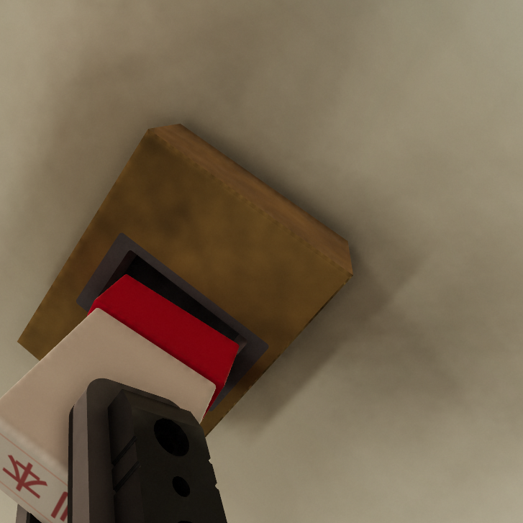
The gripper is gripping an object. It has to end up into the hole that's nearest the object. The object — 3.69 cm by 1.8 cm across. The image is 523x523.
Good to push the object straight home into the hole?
No. Twist the object 7° clockwise, as seen from its tail end. Move the object 0.0020 m to the left. Then push it straight in.
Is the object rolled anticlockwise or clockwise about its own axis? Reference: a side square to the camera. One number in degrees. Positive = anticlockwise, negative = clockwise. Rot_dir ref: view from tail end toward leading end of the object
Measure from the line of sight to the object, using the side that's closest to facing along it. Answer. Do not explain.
5
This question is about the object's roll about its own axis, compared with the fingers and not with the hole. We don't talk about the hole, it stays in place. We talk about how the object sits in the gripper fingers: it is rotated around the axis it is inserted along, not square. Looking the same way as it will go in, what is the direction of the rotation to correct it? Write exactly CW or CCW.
CW
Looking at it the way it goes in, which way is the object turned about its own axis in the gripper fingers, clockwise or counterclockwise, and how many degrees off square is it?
8° counterclockwise
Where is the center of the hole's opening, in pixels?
(166, 322)
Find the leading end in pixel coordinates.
(167, 332)
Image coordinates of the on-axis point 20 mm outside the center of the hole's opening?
(143, 354)
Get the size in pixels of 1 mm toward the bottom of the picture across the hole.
3.2
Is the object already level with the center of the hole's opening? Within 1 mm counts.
no
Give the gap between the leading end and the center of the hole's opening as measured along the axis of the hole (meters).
0.0048 m
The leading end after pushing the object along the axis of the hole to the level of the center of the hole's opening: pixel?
(172, 325)
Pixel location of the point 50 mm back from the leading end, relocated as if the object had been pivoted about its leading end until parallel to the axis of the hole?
(91, 445)
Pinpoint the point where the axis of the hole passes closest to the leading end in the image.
(161, 329)
